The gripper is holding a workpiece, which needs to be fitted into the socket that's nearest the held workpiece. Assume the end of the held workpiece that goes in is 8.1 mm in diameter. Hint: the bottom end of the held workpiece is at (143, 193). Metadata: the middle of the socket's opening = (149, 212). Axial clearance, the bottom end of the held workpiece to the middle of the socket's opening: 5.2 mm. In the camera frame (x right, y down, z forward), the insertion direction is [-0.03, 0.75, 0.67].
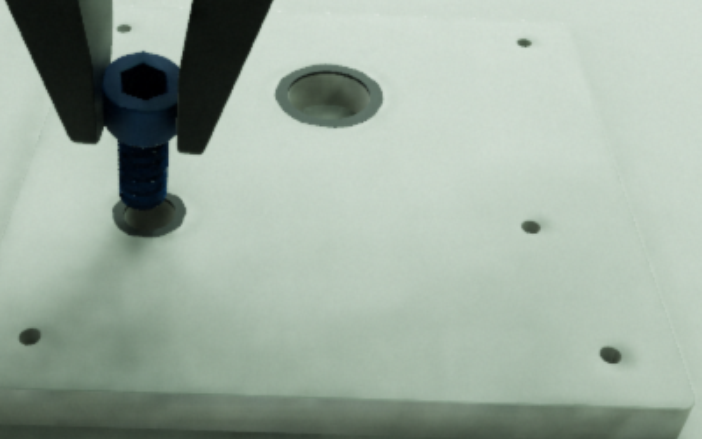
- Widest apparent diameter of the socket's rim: 52 px
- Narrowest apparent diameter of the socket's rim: 34 px
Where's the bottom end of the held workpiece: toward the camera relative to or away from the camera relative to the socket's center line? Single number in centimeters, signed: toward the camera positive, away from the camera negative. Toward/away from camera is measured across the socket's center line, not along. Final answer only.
0.06
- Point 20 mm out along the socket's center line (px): (139, 121)
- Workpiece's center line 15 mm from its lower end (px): (143, 137)
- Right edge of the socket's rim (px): (175, 209)
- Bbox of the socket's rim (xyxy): [123, 195, 175, 230]
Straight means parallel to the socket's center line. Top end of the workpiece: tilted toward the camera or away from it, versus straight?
Toward
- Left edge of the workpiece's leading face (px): (118, 194)
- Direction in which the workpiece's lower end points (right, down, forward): [-0.15, 0.58, 0.80]
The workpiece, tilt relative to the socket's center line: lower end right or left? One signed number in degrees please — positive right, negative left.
-4
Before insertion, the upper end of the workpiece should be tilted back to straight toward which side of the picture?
Left
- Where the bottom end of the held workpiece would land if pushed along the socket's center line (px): (145, 215)
